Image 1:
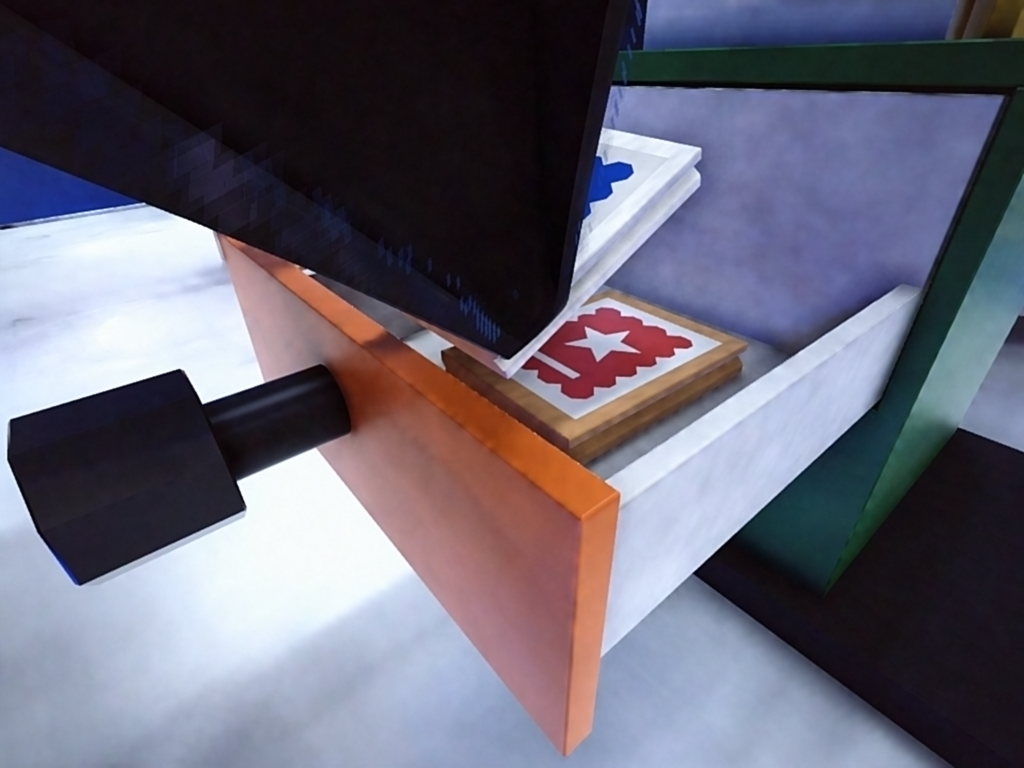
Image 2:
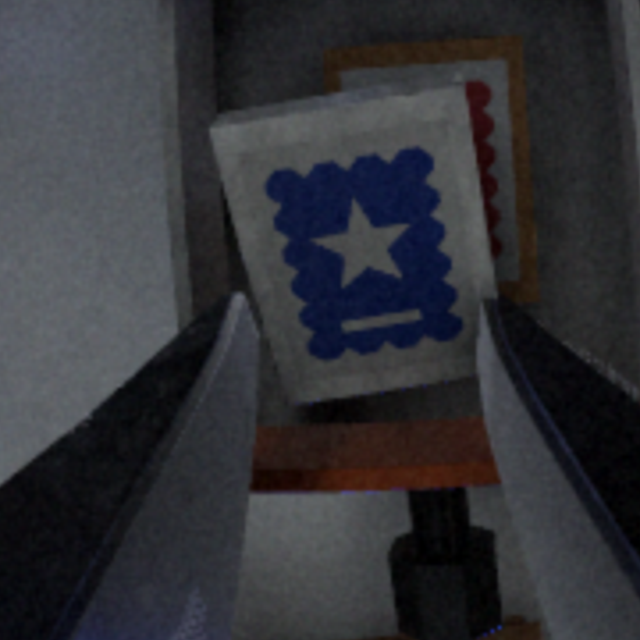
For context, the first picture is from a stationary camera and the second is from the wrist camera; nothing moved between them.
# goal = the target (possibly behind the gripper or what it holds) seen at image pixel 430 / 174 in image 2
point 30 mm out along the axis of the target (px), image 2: (403, 169)
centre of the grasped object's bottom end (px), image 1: (528, 240)
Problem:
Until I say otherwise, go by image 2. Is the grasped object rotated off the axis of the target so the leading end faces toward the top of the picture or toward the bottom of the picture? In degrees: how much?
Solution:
23° up
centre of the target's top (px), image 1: (595, 346)
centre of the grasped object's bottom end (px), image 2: (367, 239)
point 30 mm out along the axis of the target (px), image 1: (610, 152)
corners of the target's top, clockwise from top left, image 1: (439, 349), (612, 289), (752, 343), (567, 441)
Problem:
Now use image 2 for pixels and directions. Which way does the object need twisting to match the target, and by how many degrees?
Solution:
Clockwise, 6°
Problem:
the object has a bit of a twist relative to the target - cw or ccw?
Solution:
ccw
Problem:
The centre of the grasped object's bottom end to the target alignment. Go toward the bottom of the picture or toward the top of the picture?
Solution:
up
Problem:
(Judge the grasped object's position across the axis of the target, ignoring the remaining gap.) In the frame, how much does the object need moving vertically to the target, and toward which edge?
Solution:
9.1 mm, toward the top edge
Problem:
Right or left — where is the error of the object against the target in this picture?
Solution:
Left
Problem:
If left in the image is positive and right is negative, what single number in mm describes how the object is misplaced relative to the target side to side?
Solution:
+6.5 mm
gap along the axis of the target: 18.0 mm
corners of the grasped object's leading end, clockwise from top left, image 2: (216, 113), (460, 71), (504, 347), (290, 382)
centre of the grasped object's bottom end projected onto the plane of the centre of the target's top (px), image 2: (387, 233)
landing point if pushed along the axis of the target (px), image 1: (528, 347)
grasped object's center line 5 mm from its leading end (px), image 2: (367, 256)
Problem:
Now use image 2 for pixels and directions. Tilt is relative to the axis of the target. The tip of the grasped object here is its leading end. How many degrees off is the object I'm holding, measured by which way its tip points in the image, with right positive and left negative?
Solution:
-9°
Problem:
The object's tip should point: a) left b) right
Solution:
b
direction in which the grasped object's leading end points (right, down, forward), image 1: [0.25, 0.58, 0.77]
